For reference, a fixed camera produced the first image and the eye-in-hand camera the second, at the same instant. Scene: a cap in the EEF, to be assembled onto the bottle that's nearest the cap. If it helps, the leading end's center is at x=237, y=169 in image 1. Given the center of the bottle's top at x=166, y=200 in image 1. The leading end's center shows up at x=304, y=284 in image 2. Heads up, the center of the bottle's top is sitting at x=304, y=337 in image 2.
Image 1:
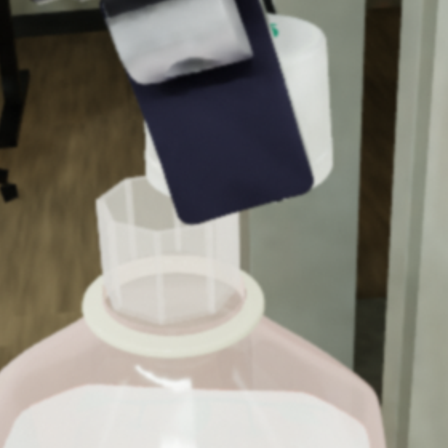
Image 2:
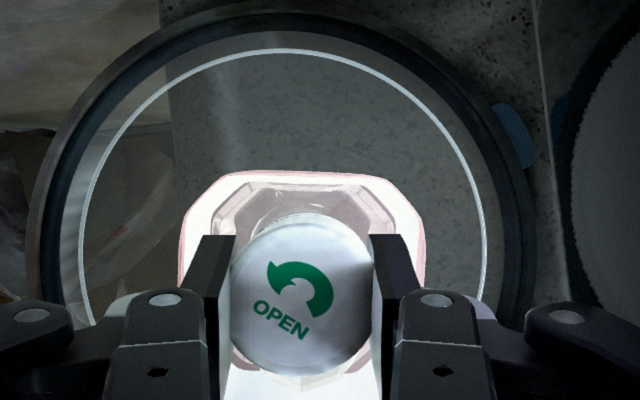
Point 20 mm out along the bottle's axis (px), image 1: x=159, y=94
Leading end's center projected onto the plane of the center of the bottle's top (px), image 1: x=238, y=199
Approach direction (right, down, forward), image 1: [0.08, 0.88, 0.47]
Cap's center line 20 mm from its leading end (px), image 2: x=304, y=299

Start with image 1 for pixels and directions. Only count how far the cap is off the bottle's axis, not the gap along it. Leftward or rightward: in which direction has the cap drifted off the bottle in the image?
Rightward

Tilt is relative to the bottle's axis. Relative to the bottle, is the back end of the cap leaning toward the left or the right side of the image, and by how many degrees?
Toward the left side, 2 degrees

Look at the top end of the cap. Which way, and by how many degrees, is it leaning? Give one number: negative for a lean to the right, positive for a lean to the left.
+2°
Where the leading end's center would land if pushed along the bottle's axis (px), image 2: x=304, y=282
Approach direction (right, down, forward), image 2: [-0.03, 0.01, 1.00]

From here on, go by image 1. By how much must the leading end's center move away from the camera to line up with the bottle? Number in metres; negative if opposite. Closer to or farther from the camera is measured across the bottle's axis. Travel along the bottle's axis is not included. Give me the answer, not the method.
0.0008

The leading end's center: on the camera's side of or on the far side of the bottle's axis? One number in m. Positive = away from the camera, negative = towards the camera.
-0.0008
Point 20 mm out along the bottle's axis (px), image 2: x=304, y=355
